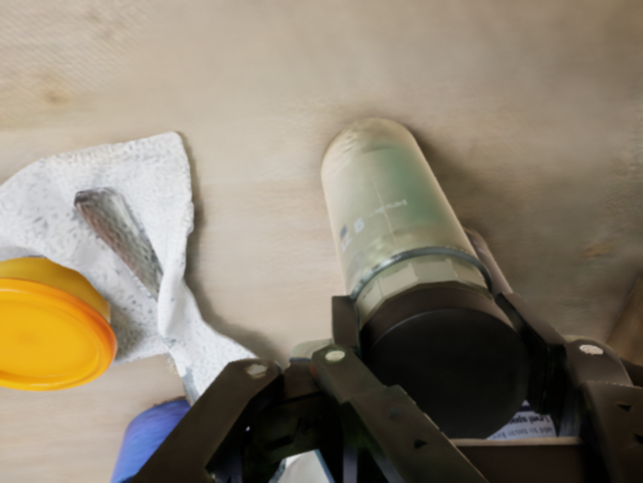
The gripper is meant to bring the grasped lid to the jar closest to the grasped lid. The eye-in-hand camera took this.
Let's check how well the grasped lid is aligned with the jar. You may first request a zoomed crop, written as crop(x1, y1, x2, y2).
crop(270, 130, 580, 440)
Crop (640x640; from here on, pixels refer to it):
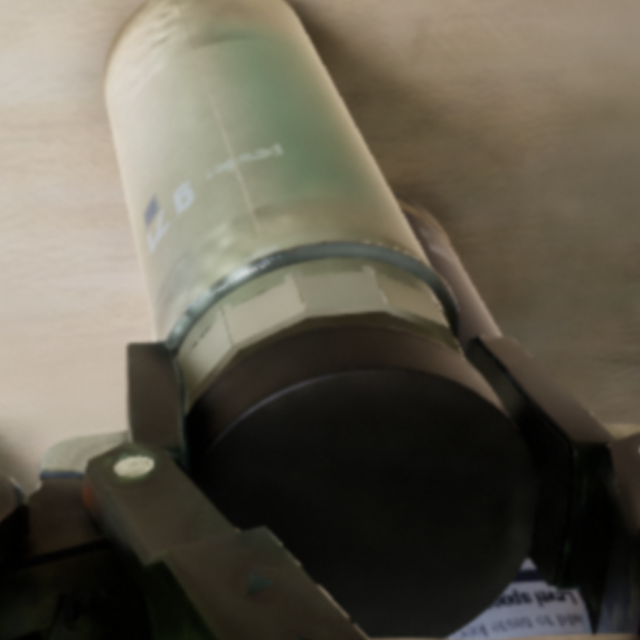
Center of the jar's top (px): (327, 408)
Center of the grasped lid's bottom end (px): (337, 475)
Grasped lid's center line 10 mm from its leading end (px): (354, 519)
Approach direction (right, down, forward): [-0.11, -0.64, 0.76]
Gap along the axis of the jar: 10.3 mm
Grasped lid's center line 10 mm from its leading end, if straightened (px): (358, 534)
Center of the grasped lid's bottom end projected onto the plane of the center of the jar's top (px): (318, 420)
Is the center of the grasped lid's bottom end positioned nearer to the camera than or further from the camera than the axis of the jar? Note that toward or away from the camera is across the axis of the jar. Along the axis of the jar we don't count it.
Further
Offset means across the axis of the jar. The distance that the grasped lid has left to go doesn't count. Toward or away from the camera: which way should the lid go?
Toward the camera
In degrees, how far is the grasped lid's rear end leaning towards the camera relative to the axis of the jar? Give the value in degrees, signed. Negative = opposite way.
18.0
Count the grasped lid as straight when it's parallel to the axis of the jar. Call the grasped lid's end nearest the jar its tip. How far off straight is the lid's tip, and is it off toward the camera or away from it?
18.0°, away from the camera
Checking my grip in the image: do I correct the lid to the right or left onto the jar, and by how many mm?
Right, 1.9 mm
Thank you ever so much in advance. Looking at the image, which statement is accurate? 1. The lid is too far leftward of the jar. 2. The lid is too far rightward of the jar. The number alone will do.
1
